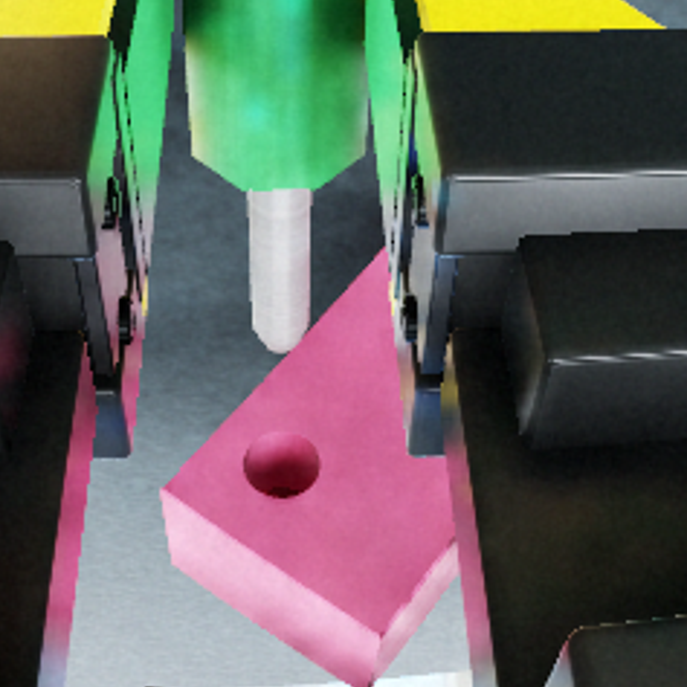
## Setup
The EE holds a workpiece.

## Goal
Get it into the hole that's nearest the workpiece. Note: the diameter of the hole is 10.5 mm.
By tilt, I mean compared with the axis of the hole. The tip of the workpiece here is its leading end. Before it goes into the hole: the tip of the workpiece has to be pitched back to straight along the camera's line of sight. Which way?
Away from the lens

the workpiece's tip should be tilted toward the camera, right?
no

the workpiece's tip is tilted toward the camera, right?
yes

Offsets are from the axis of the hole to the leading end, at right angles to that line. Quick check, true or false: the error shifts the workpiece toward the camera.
False

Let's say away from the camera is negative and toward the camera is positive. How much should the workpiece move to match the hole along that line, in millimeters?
+9 mm

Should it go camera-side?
Yes.
